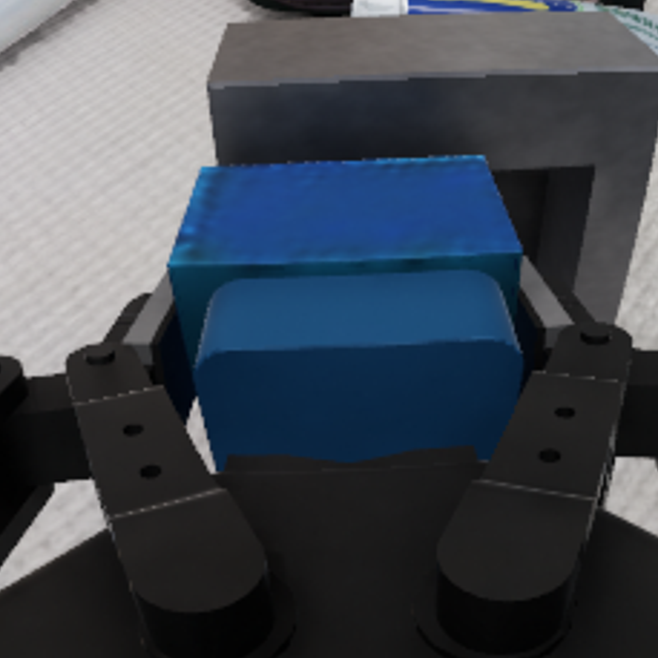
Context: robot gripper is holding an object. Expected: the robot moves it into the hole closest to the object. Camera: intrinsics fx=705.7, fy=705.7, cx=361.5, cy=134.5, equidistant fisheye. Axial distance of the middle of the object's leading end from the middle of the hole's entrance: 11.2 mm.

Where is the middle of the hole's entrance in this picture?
(462, 278)

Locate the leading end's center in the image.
(347, 278)

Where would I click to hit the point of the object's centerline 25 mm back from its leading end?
(349, 348)

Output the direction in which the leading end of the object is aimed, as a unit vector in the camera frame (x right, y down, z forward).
[-0.04, -0.42, 0.91]

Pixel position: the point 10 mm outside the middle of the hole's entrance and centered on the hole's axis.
(469, 303)

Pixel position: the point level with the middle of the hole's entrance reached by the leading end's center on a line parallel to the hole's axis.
(345, 250)

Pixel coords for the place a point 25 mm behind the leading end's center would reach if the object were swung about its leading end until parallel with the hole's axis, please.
(352, 352)

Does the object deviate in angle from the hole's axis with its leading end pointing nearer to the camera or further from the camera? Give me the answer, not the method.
Further

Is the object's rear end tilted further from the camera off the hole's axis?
No

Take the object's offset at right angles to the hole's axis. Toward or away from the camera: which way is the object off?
Toward the camera

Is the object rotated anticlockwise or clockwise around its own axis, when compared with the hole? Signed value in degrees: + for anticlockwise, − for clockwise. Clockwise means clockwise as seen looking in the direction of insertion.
0

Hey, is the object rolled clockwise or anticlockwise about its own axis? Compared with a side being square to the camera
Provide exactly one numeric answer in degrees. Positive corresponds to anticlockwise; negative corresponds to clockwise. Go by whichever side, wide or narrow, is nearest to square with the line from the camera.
1

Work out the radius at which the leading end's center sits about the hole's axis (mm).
33

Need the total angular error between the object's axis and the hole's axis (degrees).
3
